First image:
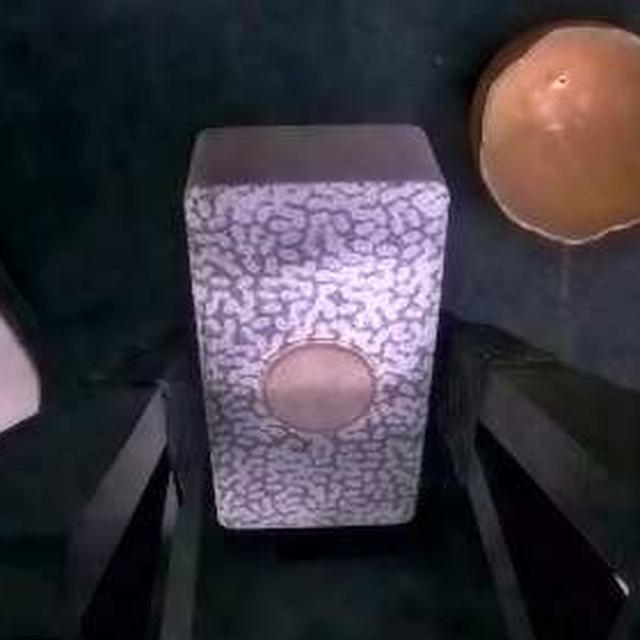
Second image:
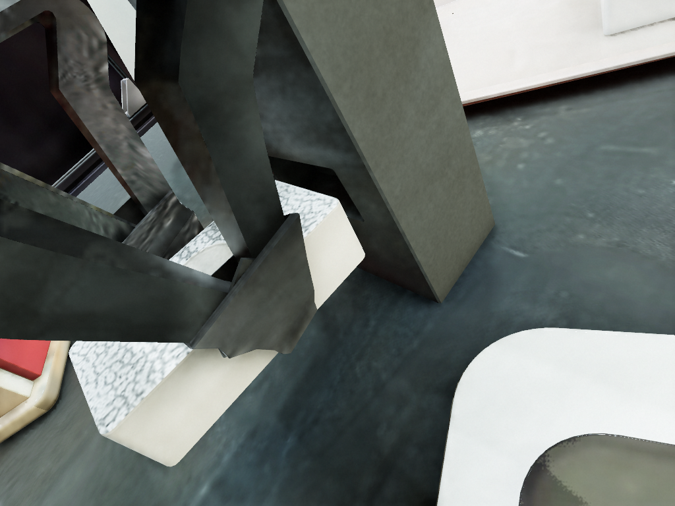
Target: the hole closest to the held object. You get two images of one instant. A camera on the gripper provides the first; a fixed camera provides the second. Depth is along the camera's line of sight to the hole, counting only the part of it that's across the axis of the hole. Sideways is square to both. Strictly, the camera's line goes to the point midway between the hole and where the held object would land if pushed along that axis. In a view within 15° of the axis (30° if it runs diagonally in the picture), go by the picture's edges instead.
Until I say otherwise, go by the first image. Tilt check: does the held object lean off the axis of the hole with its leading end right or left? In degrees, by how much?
Left, 1 deg
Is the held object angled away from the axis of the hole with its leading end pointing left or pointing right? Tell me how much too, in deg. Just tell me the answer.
Left, 1 deg
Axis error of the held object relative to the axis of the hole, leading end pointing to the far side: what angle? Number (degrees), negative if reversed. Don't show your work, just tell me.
6
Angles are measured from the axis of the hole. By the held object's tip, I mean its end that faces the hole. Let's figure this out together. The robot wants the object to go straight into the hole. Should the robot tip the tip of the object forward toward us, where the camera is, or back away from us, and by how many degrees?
Forward toward us, 6 degrees.
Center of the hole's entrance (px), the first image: [365, 517]
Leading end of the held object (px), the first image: [314, 487]
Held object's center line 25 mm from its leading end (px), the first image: [315, 390]
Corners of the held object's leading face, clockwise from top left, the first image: [224, 451], [399, 446], [412, 525], [220, 531]
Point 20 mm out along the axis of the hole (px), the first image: [369, 439]
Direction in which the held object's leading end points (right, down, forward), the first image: [0.02, 0.80, 0.60]
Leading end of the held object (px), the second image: [314, 213]
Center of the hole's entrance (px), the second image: [310, 186]
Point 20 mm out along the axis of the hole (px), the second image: [269, 233]
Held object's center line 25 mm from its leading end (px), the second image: [253, 272]
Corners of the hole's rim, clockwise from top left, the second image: [259, 154], [333, 168], [365, 222], [293, 199]
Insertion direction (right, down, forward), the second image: [0.60, -0.75, 0.27]
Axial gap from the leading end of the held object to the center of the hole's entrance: 0.0083 m
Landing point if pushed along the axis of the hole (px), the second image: [331, 193]
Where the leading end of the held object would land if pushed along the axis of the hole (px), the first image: [314, 518]
